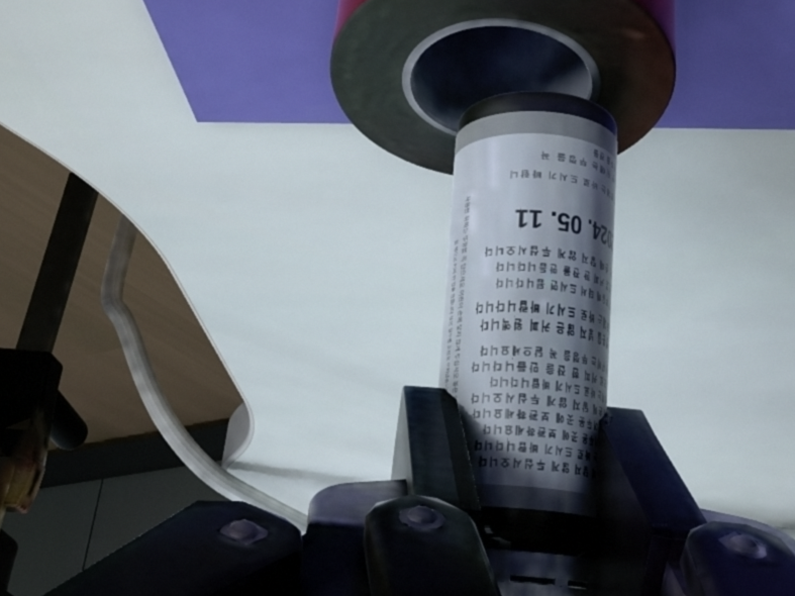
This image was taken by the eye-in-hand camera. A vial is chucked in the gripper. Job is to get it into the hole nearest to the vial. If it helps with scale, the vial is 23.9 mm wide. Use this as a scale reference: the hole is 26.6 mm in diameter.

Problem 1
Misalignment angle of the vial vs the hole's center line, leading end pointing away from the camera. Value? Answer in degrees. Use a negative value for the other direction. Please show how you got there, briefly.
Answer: If it were straight, the vial would be seen about 53° from end-on
It's seen about 67° from end-on
Its tail end leans 67 - 53 = 14° farther from the camera, so its leading end points closer to the camera
Final answer: -14
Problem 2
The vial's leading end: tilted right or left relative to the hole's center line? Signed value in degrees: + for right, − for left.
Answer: -1
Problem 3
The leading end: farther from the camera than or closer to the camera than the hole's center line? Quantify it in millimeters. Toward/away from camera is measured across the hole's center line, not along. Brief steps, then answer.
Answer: Leading end at (537, 120), hole at (500, 86)
Gap along the axis ≈ 4.9 mm
Pushed straight in, it lands at (538, 93)
Its miss has a component of 5.0 px farther from the camera
Scale that way ≈ 4.17 px/mm
Offset = 5.0 / 4.17 = 1.2 mm
Final answer: Farther, 1.2 mm
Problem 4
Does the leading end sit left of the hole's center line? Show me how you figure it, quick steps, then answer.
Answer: Leading end at (537, 120), hole at (500, 86)
Gap along the axis ≈ 4.9 mm
Pushed straight in, it lands at (538, 93)
Its miss has a component of 39.2 px right
Scale that way ≈ 6.65 px/mm
Offset = 39.2 / 6.65 = 5.9 mm
Final answer: No
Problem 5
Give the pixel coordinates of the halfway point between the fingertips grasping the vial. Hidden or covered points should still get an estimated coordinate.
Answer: (512, 462)
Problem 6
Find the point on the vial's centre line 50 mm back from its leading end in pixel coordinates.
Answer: (518, 451)
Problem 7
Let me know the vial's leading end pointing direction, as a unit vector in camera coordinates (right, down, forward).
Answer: [0.08, -0.98, 0.20]
